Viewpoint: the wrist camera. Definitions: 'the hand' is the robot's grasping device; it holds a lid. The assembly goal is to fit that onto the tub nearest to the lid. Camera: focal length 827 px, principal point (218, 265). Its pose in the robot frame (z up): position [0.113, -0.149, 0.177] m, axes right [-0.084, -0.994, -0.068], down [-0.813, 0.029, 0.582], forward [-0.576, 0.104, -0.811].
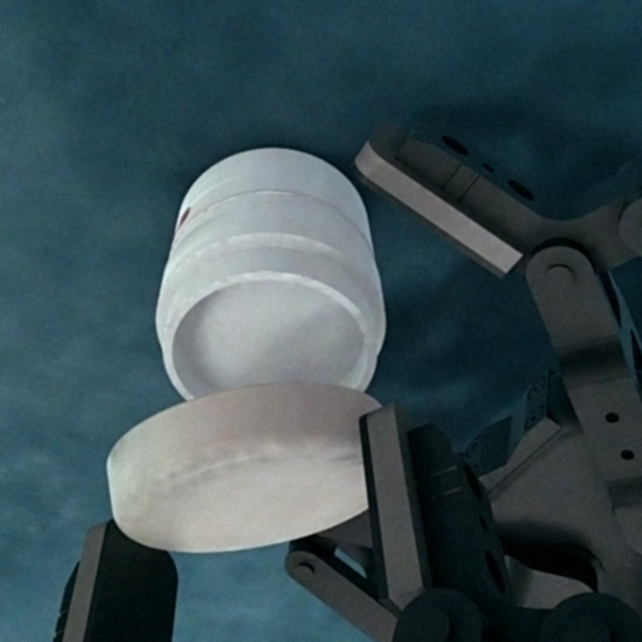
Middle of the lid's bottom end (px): (247, 447)
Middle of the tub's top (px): (268, 357)
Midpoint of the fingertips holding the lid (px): (259, 506)
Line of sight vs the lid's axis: 68°
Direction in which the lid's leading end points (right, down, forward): [-0.16, -0.81, 0.57]
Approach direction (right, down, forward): [0.07, -0.58, 0.81]
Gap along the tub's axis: 16.1 mm
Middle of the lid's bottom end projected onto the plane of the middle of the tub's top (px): (250, 389)
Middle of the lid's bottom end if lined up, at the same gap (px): (267, 414)

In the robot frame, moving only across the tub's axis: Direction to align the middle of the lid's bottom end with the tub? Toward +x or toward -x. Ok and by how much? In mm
+x, 9.0 mm

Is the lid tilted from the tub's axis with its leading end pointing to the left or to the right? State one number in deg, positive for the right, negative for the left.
-13

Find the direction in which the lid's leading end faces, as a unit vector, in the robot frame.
[0.34, 0.19, -0.92]

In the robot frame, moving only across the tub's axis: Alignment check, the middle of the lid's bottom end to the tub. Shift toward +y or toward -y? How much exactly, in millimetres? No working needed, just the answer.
-y, 4.3 mm

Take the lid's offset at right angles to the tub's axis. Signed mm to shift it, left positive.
-3.5 mm

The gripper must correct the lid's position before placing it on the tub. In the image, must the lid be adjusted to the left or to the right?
To the right

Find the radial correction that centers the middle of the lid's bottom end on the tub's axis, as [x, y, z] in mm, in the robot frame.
[9.0, -4.3, 0.0]

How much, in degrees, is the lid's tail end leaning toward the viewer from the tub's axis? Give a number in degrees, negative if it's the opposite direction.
-20

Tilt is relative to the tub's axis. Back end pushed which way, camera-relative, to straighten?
Toward the camera.

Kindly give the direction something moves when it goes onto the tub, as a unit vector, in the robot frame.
[0.00, 0.00, -1.00]

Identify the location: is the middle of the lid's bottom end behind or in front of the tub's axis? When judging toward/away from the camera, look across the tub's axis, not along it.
Behind
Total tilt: 23°
